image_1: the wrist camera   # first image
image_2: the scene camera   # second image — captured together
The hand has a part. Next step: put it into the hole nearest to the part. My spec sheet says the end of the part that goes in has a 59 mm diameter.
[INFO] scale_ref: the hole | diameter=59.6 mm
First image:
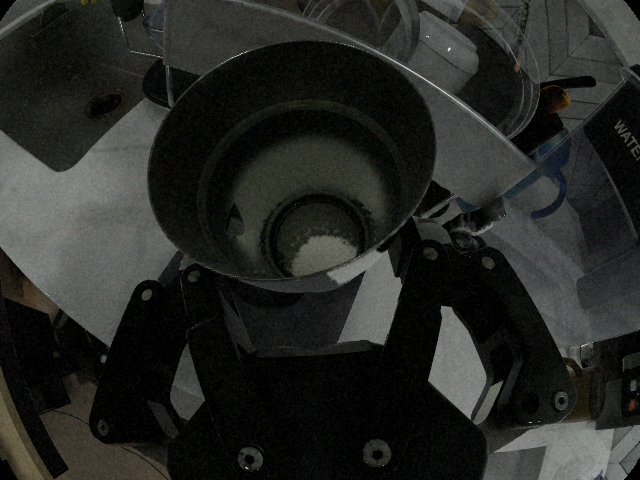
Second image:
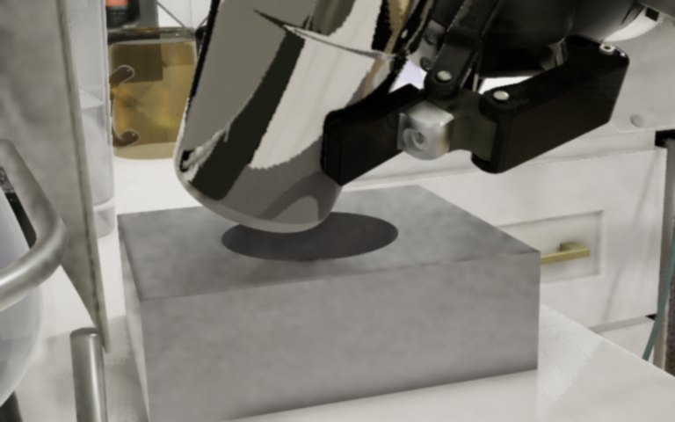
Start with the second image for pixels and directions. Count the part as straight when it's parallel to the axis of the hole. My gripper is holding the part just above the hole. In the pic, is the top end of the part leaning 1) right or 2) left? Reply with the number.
1
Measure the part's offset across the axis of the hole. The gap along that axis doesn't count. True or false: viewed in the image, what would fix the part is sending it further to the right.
True
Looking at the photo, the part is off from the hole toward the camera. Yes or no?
No
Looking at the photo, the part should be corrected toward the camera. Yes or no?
Yes
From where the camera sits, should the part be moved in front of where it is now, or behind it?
in front
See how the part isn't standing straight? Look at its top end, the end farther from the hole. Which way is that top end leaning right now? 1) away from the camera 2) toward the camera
2
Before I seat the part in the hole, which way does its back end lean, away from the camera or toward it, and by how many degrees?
Toward the camera, by 14 degrees.
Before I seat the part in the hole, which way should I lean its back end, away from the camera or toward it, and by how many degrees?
Away from the camera, by 14 degrees.
